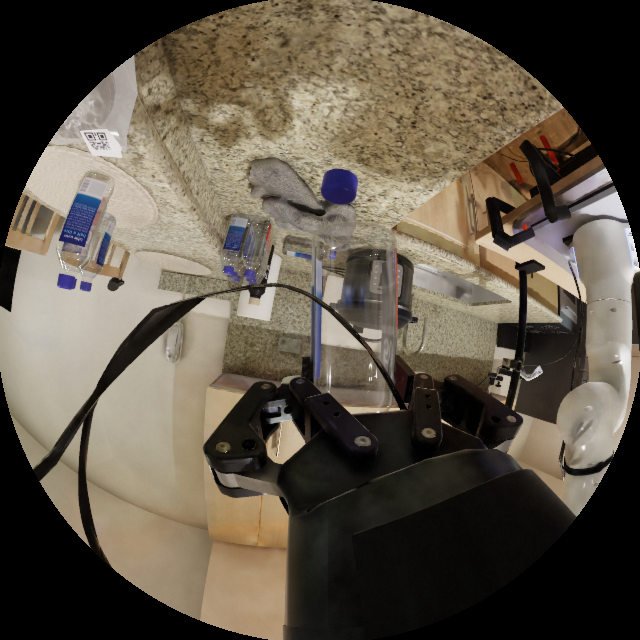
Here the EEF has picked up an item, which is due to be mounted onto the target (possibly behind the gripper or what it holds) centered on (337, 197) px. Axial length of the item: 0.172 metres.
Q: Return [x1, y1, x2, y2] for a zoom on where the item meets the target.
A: [240, 160, 440, 360]
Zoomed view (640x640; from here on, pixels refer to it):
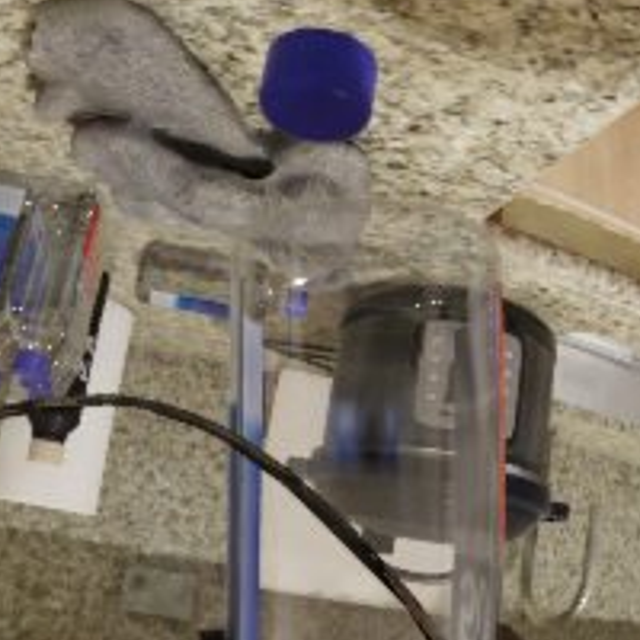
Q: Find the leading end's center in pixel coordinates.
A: (362, 234)
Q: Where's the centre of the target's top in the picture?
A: (312, 118)
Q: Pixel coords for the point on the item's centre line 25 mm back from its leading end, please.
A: (363, 332)
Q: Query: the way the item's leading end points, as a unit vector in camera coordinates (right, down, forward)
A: [0.01, -1.00, -0.02]
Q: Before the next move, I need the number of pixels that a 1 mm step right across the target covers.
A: 3.8
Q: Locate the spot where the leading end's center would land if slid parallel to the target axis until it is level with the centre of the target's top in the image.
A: (377, 123)
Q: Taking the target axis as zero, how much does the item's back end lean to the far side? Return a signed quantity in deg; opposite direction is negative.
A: 4
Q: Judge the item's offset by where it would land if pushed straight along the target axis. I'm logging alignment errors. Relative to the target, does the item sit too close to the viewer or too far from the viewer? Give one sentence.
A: It sits too close to the viewer.
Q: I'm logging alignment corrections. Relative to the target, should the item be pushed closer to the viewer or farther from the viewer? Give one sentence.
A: It should be pushed farther from the viewer.
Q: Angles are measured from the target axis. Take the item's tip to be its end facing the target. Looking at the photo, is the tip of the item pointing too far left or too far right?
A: It's pointing too far left.
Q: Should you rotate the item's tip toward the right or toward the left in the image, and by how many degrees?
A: Toward the right, 9°
